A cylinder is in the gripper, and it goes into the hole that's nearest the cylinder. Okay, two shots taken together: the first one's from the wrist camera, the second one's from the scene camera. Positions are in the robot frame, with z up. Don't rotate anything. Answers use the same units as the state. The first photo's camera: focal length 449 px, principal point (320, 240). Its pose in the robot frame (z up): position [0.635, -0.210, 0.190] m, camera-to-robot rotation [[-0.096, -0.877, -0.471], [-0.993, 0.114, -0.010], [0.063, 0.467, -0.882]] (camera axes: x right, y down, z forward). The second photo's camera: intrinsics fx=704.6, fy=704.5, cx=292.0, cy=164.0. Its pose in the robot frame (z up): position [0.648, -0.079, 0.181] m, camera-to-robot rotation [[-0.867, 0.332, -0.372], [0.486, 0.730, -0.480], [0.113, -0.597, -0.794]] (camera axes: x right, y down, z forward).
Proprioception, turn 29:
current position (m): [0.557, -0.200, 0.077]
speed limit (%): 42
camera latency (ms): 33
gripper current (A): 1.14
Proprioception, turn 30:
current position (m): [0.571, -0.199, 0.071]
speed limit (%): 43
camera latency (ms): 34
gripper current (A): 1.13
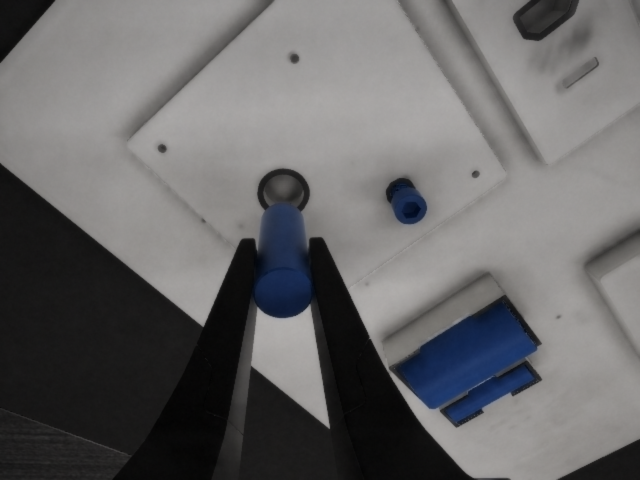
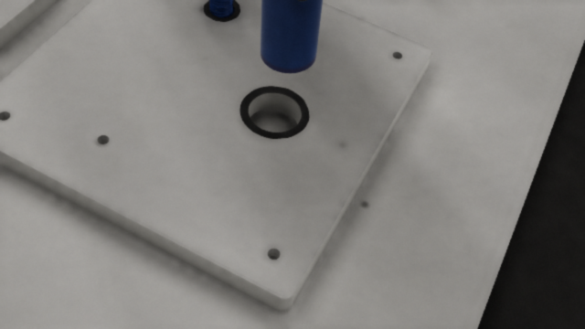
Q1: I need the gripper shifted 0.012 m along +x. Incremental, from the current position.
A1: [0.012, 0.000, 0.000]
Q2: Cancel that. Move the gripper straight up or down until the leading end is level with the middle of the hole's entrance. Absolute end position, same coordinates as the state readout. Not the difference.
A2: [0.571, -0.199, 0.046]
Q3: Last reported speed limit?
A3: 43%
